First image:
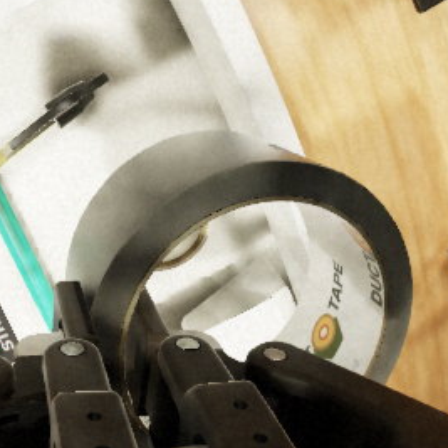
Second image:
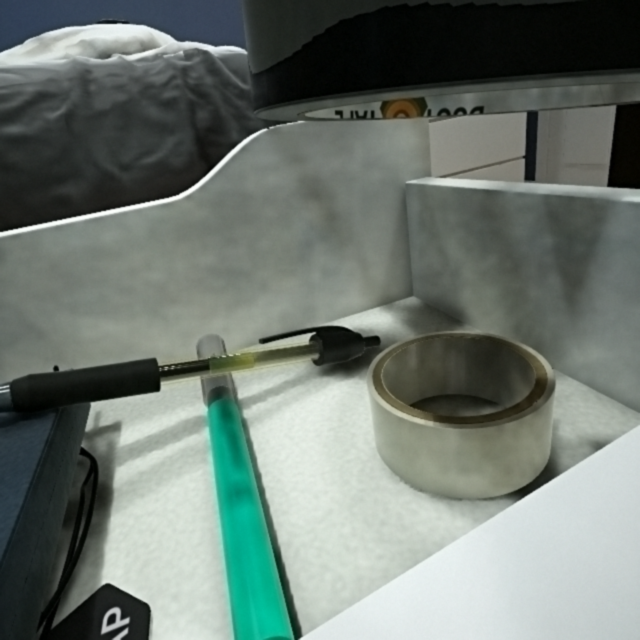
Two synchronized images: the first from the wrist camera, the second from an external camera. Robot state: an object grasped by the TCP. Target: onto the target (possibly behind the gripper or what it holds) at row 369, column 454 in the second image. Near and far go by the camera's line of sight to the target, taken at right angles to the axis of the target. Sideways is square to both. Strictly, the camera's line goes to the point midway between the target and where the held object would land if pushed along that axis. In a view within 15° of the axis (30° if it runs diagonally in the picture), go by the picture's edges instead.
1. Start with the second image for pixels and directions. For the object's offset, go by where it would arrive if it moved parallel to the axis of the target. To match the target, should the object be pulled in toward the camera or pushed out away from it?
Pulled in
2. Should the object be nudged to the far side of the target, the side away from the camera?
No
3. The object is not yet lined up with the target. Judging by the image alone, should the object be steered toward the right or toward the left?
Toward the left
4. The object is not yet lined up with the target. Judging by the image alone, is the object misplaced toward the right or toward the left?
Toward the right
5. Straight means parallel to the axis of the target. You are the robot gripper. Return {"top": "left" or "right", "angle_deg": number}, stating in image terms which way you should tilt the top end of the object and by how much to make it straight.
{"top": "left", "angle_deg": 6}
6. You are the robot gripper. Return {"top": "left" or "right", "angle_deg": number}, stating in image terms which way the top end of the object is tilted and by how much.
{"top": "right", "angle_deg": 6}
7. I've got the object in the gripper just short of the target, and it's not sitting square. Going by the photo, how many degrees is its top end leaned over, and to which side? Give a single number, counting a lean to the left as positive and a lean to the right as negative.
-6°
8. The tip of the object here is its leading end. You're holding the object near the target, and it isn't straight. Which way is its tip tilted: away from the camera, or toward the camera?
toward
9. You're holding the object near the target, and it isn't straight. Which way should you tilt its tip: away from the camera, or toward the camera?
away
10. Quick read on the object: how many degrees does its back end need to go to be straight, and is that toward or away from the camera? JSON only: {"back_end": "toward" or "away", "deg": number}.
{"back_end": "toward", "deg": 3}
